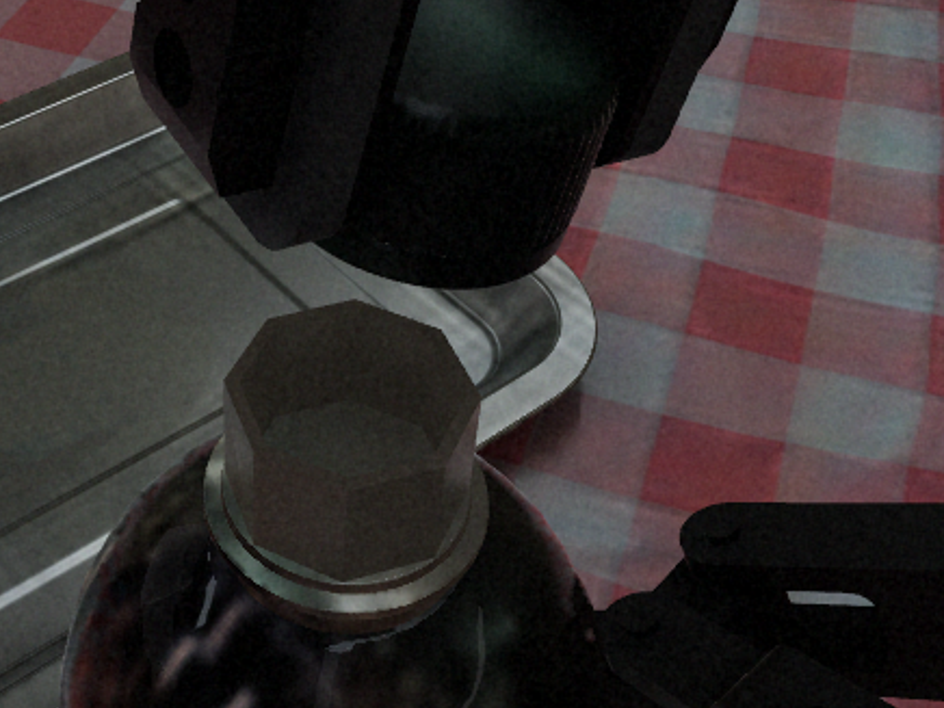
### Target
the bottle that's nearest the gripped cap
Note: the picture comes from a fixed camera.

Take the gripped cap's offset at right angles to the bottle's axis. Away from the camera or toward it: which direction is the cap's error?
Away from the camera.
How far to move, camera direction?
11 mm toward the camera.
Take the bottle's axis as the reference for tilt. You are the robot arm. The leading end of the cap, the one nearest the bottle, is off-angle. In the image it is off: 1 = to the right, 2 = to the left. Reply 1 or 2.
2
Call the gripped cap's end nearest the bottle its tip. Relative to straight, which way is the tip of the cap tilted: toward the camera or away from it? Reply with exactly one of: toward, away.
toward
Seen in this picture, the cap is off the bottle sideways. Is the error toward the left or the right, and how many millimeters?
Toward the right, 4 mm
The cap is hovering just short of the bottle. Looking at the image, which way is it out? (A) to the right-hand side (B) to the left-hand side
A
